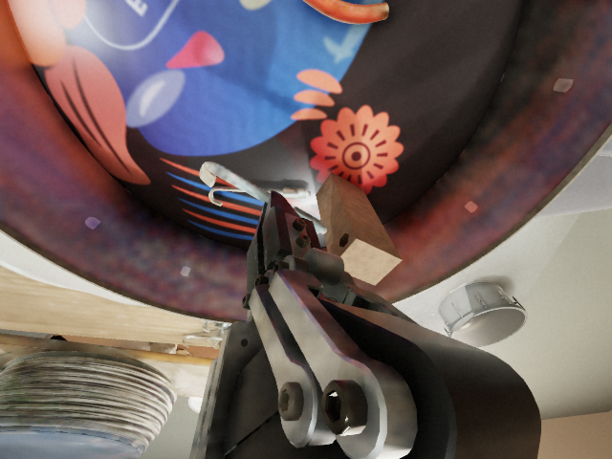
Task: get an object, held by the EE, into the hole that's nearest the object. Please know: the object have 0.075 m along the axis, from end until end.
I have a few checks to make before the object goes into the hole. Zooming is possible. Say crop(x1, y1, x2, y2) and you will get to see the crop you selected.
crop(290, 190, 390, 290)
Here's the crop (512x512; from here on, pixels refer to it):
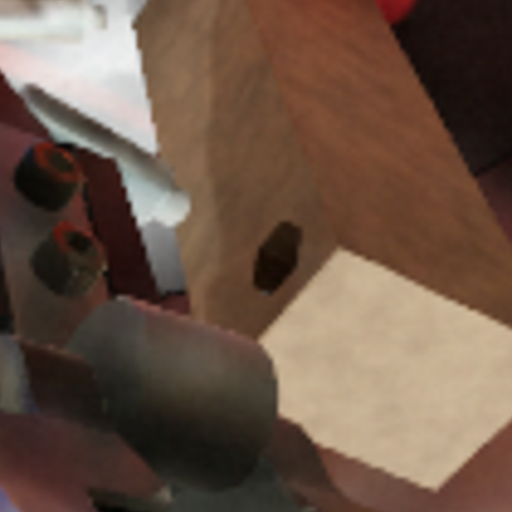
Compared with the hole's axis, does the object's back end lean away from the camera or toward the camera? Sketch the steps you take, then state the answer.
If it were straight, the object would be seen about 65° from end-on
It's seen about 73° from end-on
Its back end leans 73 - 65 = 8° away from the camera, so its leading end points toward the camera
Answer: Away
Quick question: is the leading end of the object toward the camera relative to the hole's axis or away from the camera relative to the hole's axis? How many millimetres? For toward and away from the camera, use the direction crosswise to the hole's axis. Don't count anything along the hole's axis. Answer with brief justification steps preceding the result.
Leading end at (183, 211), hole at (276, 257)
Gap along the axis ≈ 10.2 mm
Pushed straight in, it lands at (254, 244)
Its miss has a component of 26.0 px away from the camera
Scale that way ≈ 4.21 px/mm
Offset = 26.0 / 4.21 = 6.2 mm
Answer: Away, 6.2 mm
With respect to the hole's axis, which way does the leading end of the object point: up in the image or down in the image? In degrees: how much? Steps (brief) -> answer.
Leading end at (183, 211)
10 mm back along its center line: (111, 169)
If it were straight, that would be at (111, 177)
The difference has a component of 6.9 px up in the image
At about 8.82 px/mm, that's 6.9 / 8.82 = 0.8 mm
Its back end leans asin(0.8 / 10) = 5° that way, so its leading end points down in the image
Answer: Down, 5°
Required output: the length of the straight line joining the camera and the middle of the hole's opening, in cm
14.5 cm
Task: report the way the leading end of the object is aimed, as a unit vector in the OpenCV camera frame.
[0.85, 0.47, 0.22]
